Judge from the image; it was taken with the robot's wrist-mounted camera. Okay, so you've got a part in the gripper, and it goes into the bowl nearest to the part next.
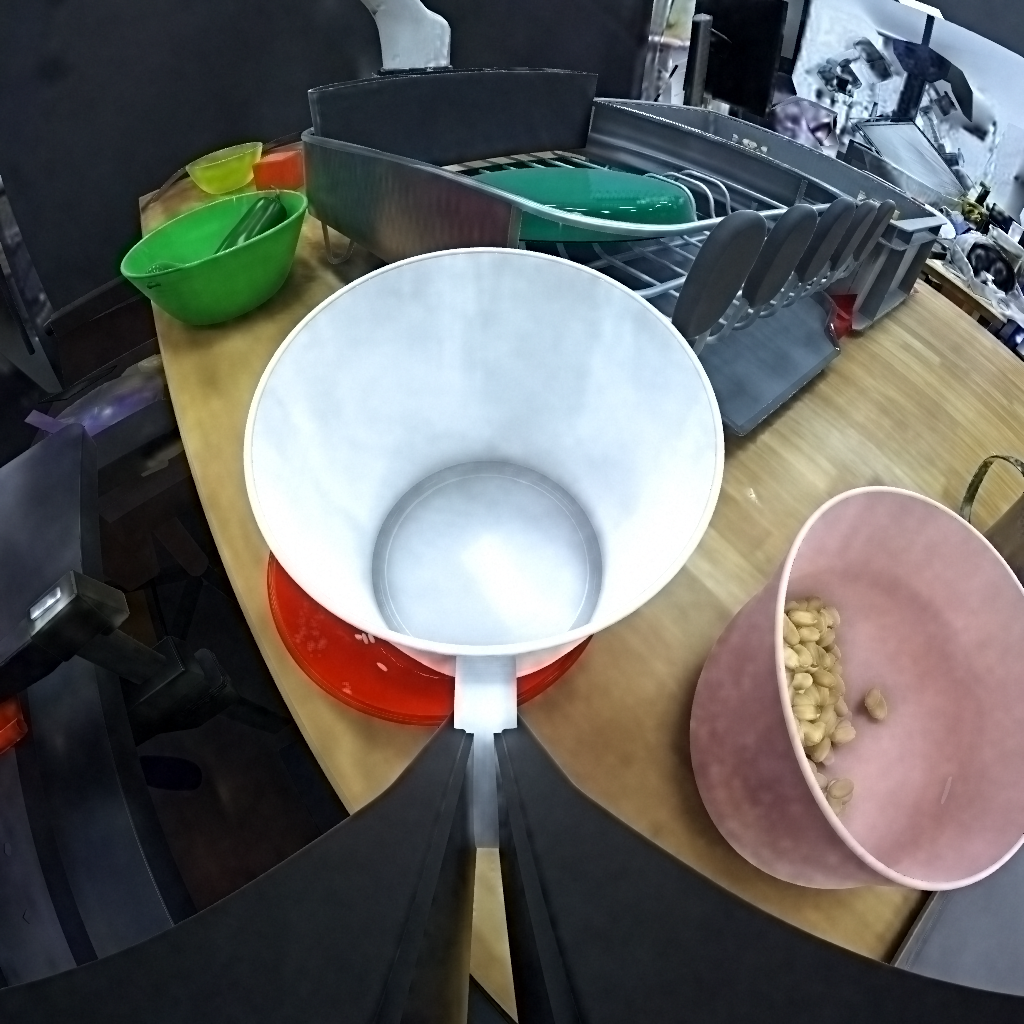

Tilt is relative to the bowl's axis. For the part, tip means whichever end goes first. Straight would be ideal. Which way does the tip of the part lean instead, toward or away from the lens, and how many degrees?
Away from the lens, 12.3°

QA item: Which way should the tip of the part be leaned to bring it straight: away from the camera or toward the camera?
The tip should be leaned 12.3° toward the camera.

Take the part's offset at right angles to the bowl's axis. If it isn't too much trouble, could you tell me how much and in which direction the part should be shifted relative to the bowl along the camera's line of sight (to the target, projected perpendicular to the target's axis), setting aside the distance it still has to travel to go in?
11.4 mm away from the camera

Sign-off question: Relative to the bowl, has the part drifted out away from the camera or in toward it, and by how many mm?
In toward the camera, 11.4 mm

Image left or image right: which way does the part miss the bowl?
Image right

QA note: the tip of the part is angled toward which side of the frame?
Right

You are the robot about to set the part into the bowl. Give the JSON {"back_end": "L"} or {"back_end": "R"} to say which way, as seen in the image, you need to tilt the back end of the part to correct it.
{"back_end": "R"}

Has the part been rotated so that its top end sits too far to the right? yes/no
no
